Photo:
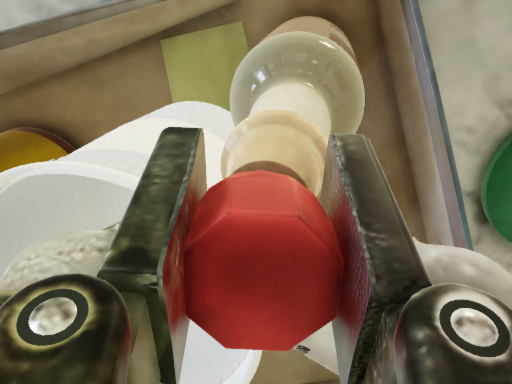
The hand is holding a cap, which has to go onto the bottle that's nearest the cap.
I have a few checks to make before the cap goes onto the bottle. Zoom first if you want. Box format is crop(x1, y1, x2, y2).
crop(140, 100, 360, 320)
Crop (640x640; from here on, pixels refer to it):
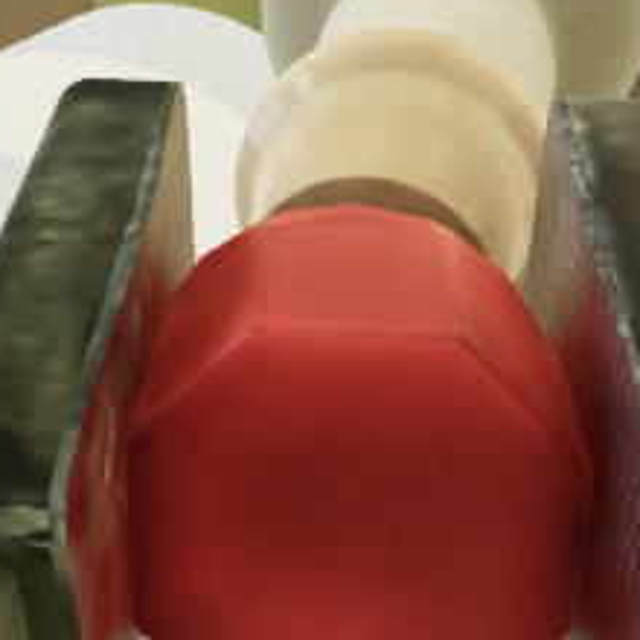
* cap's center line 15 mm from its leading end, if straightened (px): [304, 548]
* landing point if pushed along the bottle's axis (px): [373, 302]
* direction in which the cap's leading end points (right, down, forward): [0.01, -0.40, 0.92]
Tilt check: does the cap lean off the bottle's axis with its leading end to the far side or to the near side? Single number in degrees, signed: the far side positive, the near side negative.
+3
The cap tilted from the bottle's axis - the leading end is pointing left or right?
left
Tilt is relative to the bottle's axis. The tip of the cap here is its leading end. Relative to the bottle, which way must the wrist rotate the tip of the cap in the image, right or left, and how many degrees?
Right, 7 degrees
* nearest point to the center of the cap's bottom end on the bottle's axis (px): [337, 391]
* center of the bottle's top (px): [365, 299]
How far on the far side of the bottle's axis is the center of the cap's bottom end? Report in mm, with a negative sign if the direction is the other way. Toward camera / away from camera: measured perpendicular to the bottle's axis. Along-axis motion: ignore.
0.0
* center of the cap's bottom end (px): [347, 395]
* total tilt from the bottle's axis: 8°
